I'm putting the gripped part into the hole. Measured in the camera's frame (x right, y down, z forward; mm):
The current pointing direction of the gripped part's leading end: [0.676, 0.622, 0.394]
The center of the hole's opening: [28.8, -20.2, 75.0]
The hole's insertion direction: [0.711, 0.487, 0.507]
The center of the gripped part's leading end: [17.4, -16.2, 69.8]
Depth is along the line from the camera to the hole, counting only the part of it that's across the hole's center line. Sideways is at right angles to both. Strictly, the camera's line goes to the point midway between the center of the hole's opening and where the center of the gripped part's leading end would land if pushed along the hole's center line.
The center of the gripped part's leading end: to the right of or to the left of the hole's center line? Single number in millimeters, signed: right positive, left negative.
-8.3
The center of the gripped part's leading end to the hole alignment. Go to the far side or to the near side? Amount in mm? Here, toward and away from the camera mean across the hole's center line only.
5.0 mm to the far side
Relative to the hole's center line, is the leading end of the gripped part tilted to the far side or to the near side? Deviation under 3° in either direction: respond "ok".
near side
